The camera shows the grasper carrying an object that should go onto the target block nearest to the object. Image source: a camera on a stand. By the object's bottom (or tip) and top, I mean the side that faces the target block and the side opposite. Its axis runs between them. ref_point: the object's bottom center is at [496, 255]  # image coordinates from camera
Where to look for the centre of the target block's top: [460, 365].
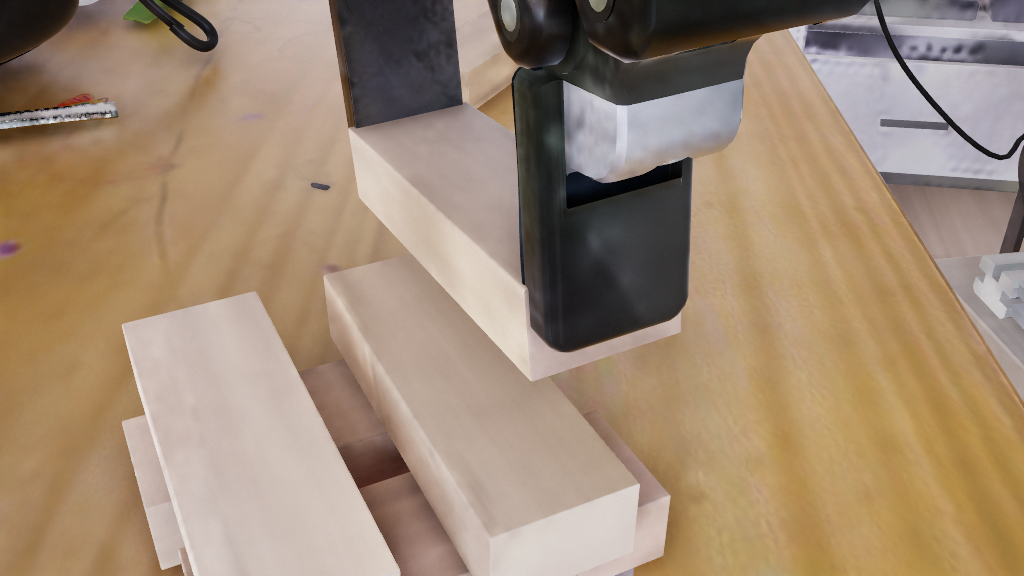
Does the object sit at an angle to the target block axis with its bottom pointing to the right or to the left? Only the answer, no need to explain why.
right

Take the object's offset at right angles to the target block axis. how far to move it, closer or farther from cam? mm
closer, 10 mm

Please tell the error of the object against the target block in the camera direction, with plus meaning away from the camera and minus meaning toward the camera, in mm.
+10 mm

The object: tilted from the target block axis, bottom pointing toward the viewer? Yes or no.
yes

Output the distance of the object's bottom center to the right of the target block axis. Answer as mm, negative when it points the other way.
6

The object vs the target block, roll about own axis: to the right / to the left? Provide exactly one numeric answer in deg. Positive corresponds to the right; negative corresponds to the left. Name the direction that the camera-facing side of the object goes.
0

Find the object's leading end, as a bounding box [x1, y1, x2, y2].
[358, 169, 682, 383]

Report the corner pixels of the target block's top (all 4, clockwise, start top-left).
[320, 274], [441, 244], [643, 484], [488, 541]

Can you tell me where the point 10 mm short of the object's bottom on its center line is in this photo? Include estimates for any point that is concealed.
[491, 201]

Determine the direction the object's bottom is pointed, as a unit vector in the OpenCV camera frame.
[0.07, 0.87, 0.48]

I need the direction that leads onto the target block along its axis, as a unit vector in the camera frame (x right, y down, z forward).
[0.00, 0.83, 0.55]

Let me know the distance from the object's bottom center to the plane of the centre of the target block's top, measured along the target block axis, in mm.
15 mm

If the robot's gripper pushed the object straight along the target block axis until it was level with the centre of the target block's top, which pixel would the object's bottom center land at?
[496, 328]
